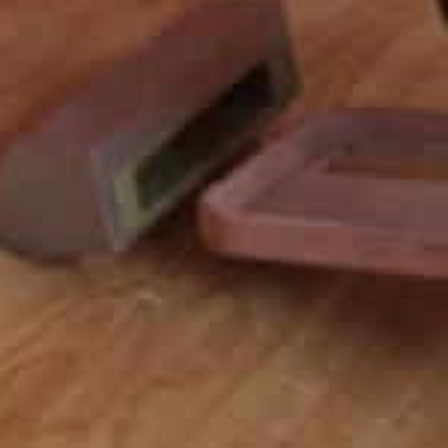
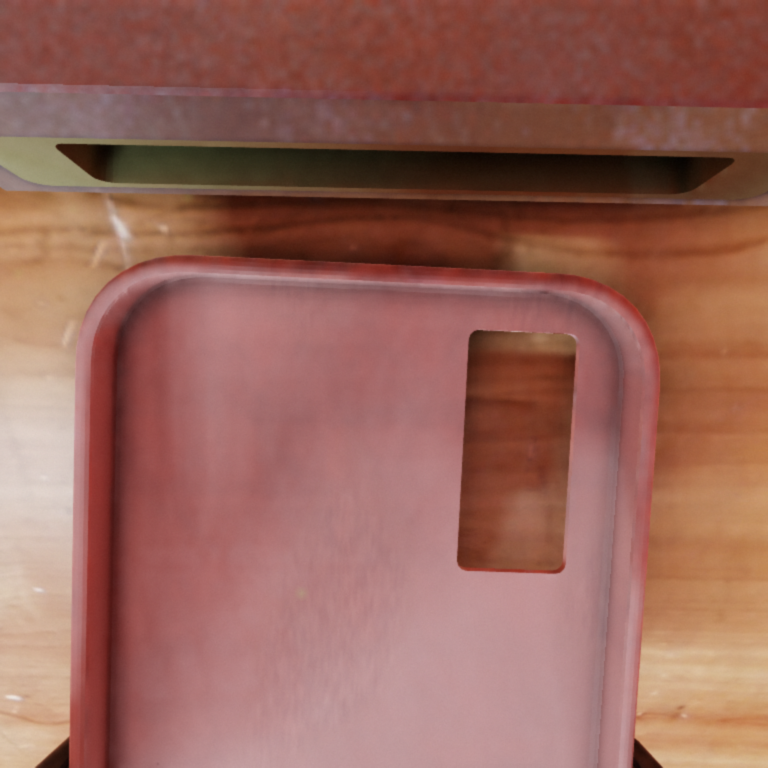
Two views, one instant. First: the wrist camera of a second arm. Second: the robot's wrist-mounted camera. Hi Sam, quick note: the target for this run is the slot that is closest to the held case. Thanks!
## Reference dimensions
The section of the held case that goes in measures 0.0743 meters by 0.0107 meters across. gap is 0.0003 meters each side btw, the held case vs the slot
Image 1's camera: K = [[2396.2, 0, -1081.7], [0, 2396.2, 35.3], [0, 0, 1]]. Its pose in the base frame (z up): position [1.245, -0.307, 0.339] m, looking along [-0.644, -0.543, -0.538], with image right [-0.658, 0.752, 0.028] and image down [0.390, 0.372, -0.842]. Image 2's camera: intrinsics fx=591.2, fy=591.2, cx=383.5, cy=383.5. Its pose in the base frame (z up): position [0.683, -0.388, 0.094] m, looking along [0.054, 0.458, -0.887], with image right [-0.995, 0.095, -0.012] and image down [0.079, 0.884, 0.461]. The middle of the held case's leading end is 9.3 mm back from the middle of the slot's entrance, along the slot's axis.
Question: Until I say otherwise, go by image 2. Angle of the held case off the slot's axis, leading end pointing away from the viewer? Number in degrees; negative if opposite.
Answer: -5

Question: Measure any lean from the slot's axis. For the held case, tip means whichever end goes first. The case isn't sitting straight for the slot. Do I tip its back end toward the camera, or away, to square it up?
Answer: Toward

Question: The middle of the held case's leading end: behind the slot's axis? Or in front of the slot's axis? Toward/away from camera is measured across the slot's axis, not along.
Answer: Behind

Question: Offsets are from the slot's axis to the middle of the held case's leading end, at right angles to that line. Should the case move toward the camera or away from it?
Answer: toward

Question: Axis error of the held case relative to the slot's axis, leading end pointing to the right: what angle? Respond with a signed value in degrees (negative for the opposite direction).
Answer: 2

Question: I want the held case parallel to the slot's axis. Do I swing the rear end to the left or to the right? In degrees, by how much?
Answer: 2° right

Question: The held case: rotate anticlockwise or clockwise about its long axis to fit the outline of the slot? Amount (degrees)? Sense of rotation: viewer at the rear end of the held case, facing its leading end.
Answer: 1° anticlockwise
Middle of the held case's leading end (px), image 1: (251, 173)
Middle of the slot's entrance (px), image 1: (206, 133)
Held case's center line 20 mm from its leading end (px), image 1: (343, 181)
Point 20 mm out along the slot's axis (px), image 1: (294, 131)
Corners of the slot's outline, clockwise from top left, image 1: (131, 168), (265, 57), (275, 100), (141, 215)
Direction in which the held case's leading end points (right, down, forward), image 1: [-0.61, -0.04, 0.79]
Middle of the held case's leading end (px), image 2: (376, 268)
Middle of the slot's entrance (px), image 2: (395, 171)
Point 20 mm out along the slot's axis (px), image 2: (392, 340)
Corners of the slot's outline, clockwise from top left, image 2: (49, 143), (741, 157), (686, 194), (99, 182)
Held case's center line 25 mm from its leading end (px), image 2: (368, 453)
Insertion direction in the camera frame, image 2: [0.02, -1.00, 0.03]
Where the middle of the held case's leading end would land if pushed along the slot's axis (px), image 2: (377, 199)
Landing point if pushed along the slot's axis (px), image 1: (210, 174)

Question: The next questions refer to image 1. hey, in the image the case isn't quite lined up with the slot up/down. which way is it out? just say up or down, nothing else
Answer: down

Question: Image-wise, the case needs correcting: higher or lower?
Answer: Higher
